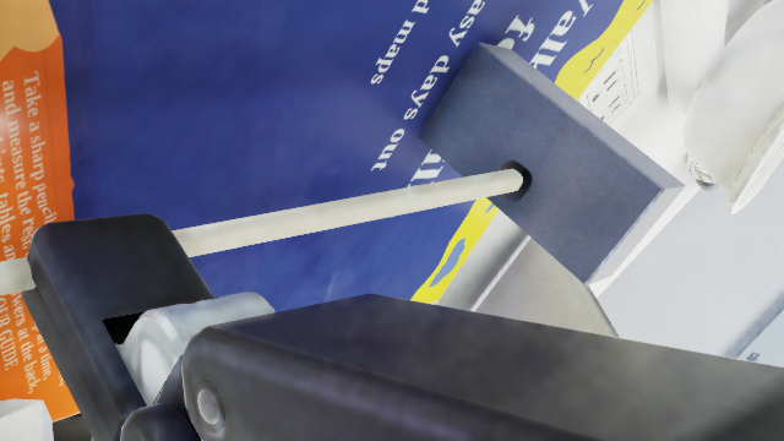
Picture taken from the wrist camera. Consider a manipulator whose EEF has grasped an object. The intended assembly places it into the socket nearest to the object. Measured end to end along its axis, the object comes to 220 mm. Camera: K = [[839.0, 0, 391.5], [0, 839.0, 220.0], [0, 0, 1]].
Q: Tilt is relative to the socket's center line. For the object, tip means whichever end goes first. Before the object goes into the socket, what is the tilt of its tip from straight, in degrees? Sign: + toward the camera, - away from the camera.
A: +9.9°

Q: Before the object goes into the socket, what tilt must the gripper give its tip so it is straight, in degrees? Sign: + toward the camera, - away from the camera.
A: -9.9°

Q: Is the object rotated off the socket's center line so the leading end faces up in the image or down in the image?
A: up

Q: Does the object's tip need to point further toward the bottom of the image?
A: Yes

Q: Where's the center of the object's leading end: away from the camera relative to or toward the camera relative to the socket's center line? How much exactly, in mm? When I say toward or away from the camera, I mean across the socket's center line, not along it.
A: toward, 4 mm

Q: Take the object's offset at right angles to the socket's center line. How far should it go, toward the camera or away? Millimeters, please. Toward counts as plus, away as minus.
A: -4 mm

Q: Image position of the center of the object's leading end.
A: (514, 179)

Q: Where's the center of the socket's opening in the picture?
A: (512, 180)

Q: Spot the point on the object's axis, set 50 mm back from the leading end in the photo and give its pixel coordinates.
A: (384, 204)

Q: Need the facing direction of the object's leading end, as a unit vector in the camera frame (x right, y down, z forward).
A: [0.67, -0.14, 0.73]

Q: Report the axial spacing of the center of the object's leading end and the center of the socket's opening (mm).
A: 8 mm

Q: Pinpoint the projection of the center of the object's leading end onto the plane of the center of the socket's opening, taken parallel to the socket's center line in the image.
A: (526, 178)

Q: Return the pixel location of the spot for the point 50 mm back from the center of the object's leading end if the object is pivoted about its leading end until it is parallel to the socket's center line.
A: (414, 188)
